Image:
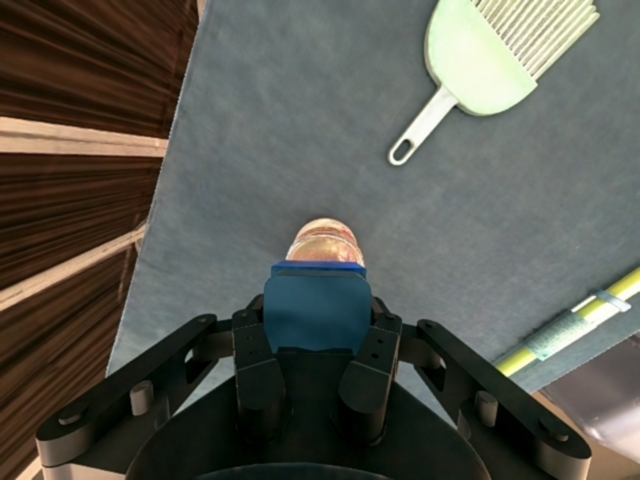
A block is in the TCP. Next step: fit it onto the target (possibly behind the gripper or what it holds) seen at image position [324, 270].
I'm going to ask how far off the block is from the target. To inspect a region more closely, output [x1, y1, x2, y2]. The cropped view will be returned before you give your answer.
[200, 190, 460, 450]
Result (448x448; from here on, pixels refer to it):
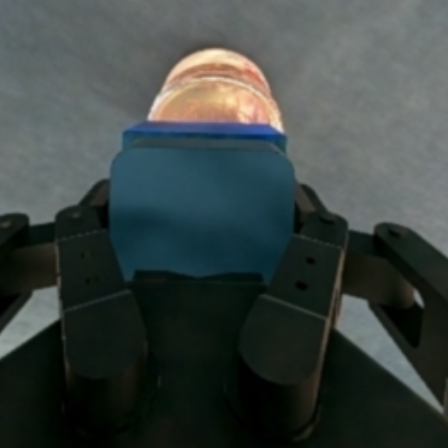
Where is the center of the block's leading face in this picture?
x=204, y=186
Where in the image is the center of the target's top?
x=214, y=139
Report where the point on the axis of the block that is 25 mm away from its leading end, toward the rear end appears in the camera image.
x=203, y=204
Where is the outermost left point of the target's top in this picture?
x=145, y=135
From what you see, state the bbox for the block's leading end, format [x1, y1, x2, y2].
[139, 120, 270, 252]
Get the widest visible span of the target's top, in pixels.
138
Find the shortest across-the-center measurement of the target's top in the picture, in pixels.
119
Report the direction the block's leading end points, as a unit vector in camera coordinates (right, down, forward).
[0.02, 0.00, 1.00]
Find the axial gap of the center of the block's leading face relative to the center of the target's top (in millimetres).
42
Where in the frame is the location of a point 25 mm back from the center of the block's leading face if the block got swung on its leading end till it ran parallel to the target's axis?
x=202, y=225
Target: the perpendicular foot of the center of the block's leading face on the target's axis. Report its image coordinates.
x=212, y=184
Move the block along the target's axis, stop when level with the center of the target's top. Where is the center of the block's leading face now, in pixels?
x=207, y=141
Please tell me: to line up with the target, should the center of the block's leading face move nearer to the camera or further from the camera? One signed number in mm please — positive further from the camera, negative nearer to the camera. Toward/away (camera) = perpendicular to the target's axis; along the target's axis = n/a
-1
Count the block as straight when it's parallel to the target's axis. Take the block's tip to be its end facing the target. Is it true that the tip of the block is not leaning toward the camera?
Yes
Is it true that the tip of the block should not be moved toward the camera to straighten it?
No
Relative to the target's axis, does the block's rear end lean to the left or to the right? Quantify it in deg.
0°
